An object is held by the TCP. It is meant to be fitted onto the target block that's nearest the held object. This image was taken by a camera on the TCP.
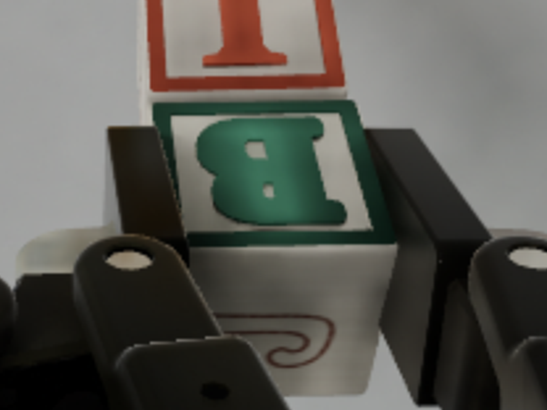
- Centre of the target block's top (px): (239, 150)
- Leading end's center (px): (243, 176)
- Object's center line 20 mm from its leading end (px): (260, 273)
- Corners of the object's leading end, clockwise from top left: (146, 98), (358, 96), (330, 245), (140, 248)
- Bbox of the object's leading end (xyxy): [140, 96, 358, 248]
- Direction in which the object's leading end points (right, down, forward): [-0.01, -0.65, 0.76]
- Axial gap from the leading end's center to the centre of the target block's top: 8 mm
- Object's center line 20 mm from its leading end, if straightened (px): (255, 295)
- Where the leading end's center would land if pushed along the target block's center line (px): (239, 131)

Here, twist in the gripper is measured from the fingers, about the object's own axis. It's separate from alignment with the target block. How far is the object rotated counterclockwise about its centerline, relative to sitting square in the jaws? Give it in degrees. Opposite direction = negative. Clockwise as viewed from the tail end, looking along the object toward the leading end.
+1.4

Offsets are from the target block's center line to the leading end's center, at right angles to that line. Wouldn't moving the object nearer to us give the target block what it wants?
No

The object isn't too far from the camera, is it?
No, it isn't.

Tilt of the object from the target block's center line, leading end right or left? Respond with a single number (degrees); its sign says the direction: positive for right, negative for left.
-3.0

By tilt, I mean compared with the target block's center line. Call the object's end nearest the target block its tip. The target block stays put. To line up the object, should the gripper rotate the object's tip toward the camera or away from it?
Rotate the tip 14.9° toward the camera.

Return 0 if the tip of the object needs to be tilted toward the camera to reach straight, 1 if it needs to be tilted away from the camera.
0

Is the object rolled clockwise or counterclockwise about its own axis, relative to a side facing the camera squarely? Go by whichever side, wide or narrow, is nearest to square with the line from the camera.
Clockwise
